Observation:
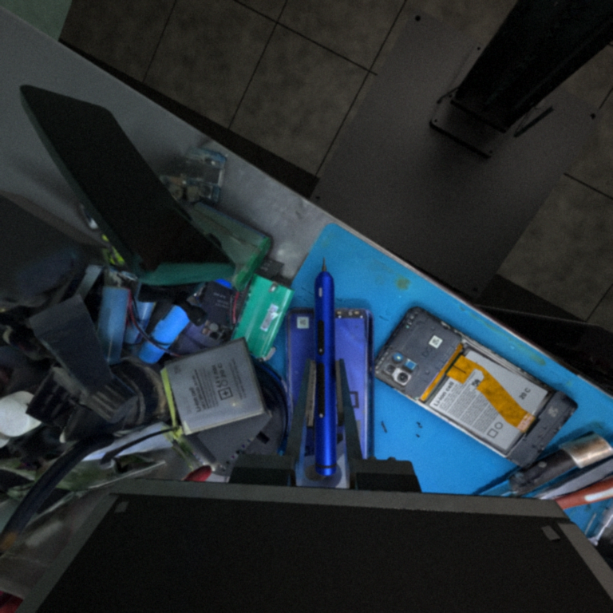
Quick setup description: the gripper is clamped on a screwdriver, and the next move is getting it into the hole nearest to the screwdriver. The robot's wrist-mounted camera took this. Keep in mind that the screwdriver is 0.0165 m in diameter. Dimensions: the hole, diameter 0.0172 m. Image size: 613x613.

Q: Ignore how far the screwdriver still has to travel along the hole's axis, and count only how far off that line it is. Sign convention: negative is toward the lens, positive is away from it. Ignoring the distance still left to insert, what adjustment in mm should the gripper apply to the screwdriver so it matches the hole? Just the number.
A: 4

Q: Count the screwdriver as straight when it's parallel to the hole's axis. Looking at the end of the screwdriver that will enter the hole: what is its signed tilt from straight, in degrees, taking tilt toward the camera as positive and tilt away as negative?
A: 12.7°

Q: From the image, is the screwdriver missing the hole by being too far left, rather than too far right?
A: No
